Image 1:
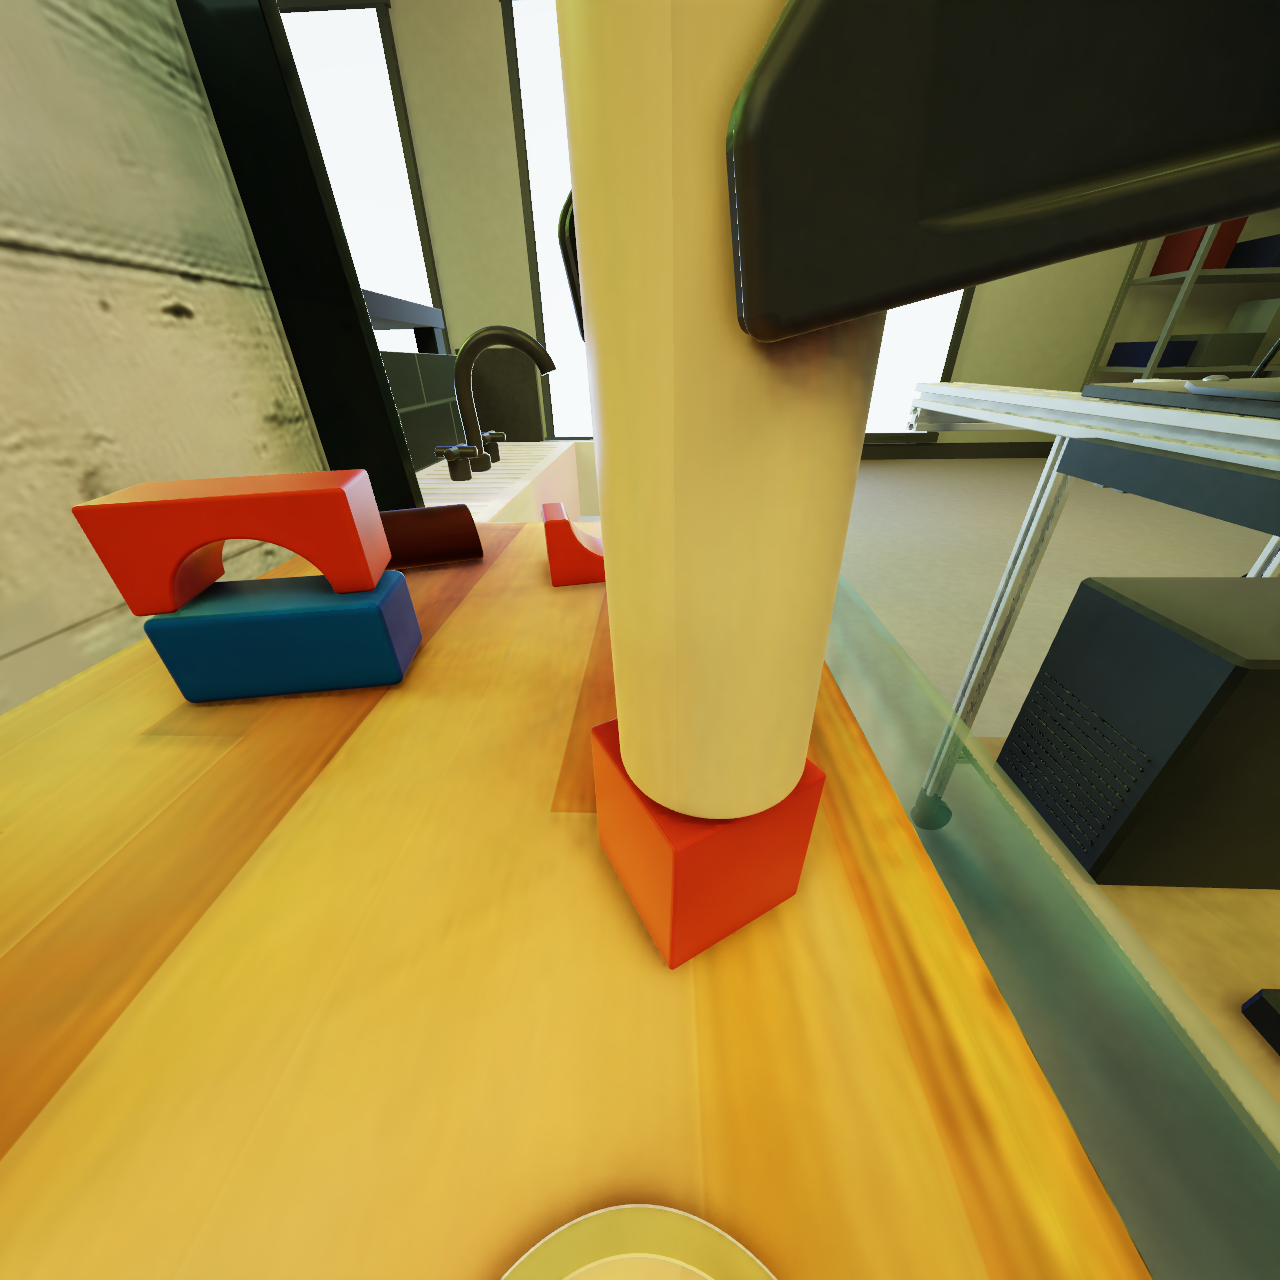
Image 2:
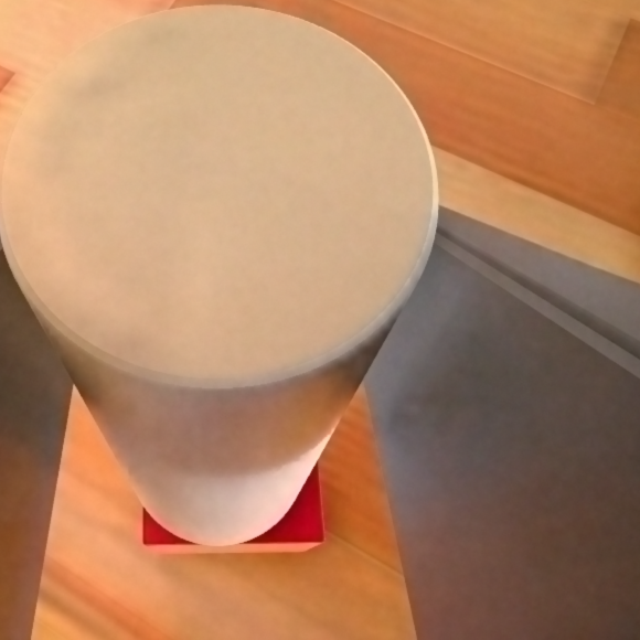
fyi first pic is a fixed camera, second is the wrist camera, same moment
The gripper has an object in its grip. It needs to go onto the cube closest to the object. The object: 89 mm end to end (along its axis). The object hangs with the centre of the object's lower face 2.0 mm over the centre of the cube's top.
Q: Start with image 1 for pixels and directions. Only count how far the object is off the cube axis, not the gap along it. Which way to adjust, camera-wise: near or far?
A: Far.

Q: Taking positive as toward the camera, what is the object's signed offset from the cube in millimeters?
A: +1.8 mm

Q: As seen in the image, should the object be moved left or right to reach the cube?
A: Left

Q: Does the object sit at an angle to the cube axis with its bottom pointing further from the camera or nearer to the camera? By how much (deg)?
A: 1.1° further

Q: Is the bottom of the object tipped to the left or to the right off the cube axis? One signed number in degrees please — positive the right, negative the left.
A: 1.3

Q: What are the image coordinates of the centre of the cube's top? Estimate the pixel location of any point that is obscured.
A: [701, 748]

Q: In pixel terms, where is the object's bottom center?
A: [710, 747]

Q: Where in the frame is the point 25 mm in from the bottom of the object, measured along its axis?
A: [716, 609]

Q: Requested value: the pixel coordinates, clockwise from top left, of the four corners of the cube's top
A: [588, 726], [718, 680], [830, 773], [675, 851]

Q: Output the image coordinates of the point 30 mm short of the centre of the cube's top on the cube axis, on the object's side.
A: [711, 581]

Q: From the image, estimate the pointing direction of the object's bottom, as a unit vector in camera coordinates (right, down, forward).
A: [0.04, 0.86, 0.52]

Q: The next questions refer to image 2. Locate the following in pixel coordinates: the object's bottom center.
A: [216, 450]

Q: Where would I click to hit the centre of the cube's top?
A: [230, 451]

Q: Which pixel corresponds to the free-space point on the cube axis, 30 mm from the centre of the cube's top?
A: [233, 411]

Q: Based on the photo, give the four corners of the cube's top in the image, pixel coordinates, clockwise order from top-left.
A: [142, 368], [311, 364], [326, 543], [141, 546]

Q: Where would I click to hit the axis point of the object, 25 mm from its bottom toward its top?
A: [215, 412]

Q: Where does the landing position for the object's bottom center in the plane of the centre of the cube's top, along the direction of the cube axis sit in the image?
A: [215, 452]

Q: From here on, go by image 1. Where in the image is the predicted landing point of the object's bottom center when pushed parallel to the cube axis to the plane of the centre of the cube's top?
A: [709, 756]

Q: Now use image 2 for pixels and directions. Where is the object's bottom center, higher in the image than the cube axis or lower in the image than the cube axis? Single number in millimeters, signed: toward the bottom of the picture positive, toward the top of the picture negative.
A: 0.1
